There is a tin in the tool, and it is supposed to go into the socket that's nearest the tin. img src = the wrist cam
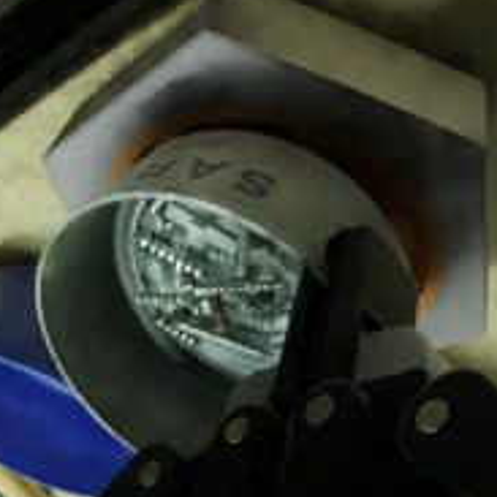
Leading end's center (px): (256, 280)
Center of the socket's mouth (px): (268, 251)
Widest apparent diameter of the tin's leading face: 322 px
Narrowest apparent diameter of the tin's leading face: 244 px
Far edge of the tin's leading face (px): (218, 381)
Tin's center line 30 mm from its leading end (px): (203, 352)
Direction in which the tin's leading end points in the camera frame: [0.35, -0.44, 0.82]
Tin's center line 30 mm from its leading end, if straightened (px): (225, 378)
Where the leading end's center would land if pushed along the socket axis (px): (266, 249)
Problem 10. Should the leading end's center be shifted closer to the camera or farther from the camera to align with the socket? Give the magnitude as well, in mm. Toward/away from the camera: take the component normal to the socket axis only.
Farther, 0.7 mm
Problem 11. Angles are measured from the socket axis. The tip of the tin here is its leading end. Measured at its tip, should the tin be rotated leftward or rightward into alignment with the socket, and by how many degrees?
Leftward, 12°
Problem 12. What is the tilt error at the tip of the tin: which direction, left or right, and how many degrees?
Right, 12°
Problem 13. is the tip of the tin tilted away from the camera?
yes
